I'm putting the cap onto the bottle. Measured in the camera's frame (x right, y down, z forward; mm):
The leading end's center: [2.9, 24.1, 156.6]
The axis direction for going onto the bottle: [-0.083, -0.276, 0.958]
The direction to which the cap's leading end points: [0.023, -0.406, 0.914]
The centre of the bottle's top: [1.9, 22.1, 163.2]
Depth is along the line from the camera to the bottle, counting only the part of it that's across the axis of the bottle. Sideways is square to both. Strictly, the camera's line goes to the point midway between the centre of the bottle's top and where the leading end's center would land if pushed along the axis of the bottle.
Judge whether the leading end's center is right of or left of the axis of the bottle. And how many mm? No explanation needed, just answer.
right, 0.3 mm
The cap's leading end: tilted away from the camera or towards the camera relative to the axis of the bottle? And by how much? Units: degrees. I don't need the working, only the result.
towards, 6°
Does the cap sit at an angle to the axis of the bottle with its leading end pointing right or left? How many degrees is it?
right, 8°
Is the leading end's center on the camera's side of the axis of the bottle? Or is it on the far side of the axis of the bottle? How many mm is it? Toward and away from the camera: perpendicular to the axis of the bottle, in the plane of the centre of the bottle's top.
far side, 0.1 mm
